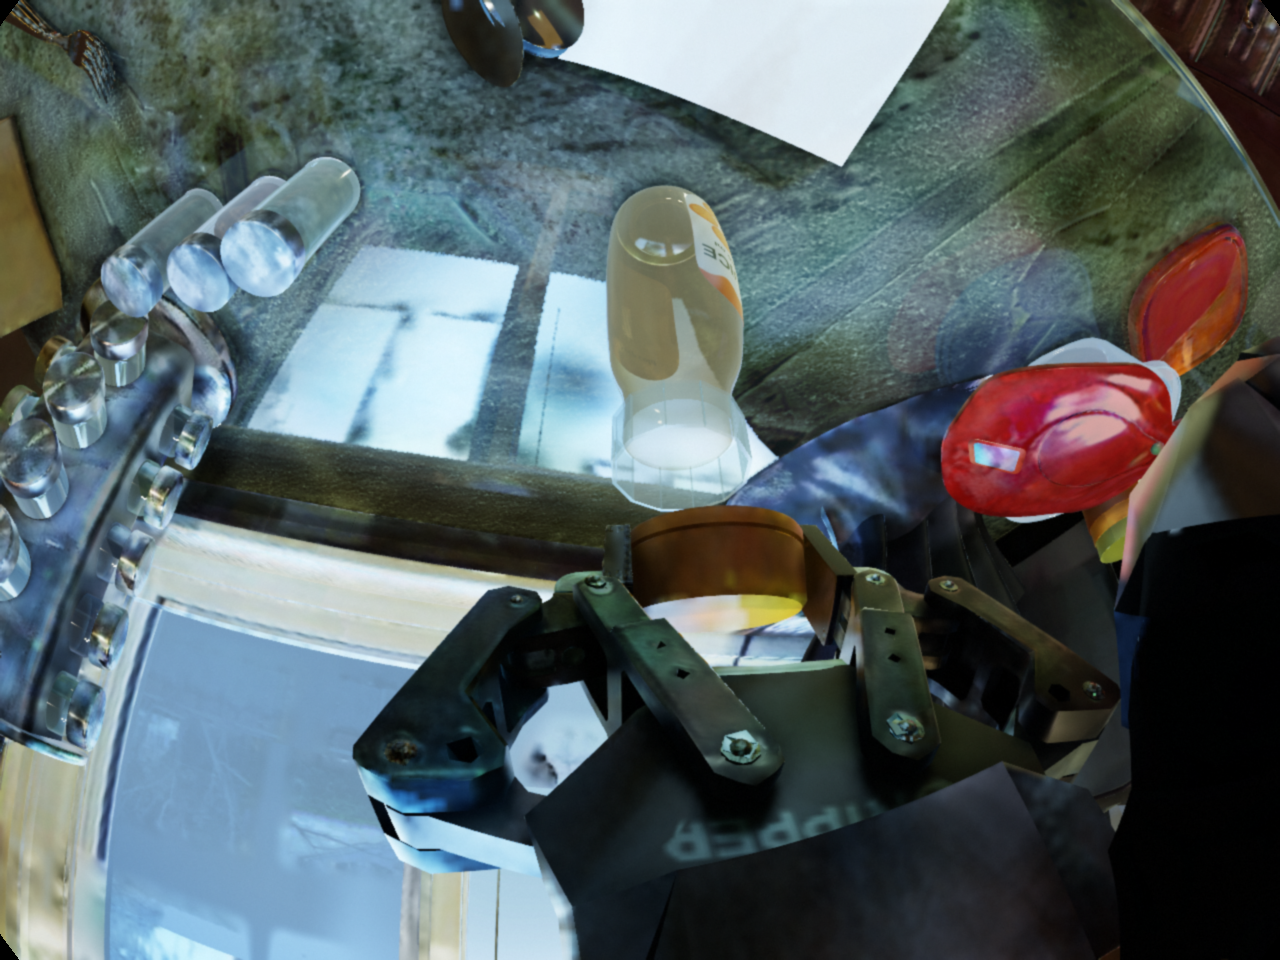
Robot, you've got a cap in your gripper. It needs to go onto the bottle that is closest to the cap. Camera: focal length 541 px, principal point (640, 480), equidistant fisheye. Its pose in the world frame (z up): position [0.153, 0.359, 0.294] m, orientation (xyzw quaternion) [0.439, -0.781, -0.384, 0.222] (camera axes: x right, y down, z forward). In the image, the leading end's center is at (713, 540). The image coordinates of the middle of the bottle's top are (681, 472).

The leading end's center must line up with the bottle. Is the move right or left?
left
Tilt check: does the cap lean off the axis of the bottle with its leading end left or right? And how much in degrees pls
1.8 degrees right
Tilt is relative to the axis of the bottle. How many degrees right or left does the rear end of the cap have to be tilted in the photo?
1.8° right.
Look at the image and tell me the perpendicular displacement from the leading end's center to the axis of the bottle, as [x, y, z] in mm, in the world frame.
[2.5, 8.0, 0.0]
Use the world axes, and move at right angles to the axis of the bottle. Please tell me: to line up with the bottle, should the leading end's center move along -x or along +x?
+x
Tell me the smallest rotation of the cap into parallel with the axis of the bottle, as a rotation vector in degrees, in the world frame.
[5, 8, 0]
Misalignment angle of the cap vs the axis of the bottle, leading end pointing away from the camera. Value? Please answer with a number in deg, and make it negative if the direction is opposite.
-9.6
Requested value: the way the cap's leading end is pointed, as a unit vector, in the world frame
[0.14, -0.09, -0.99]
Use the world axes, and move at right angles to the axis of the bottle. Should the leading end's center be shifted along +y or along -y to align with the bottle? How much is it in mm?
8.0 mm +y
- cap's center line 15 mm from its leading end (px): (716, 587)
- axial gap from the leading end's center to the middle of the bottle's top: 27.9 mm
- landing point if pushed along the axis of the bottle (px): (706, 468)
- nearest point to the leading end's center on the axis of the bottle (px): (686, 544)
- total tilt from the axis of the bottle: 9.7 degrees
